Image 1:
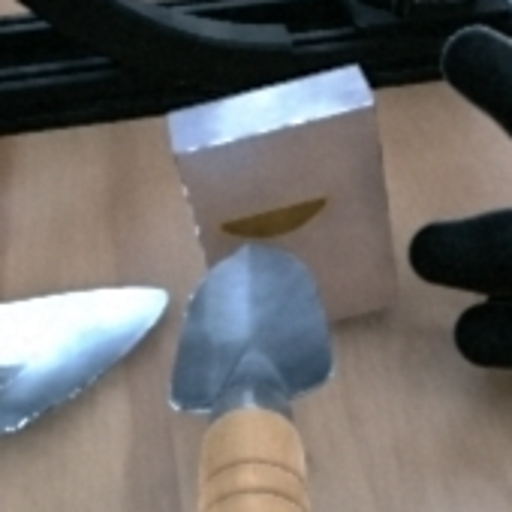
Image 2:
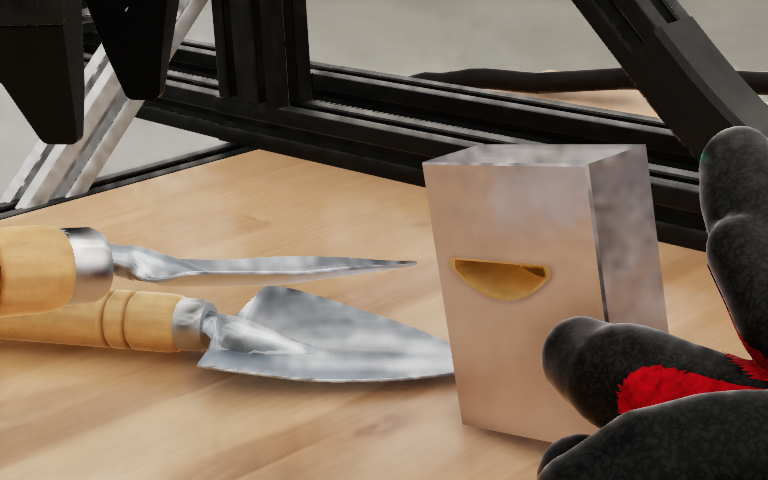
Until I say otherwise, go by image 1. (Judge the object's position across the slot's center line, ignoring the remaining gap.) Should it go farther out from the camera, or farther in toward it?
Farther out from the camera, 8.9 mm.
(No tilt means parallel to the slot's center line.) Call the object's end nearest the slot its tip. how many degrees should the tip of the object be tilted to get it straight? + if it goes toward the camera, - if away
+11.3°
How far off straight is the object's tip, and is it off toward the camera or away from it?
11.3°, away from the camera
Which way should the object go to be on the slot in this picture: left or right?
right
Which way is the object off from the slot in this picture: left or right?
left
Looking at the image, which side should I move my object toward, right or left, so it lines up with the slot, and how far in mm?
Right, 7.6 mm
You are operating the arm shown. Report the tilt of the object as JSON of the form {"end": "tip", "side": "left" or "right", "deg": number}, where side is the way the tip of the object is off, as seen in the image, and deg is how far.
{"end": "tip", "side": "right", "deg": 5.1}
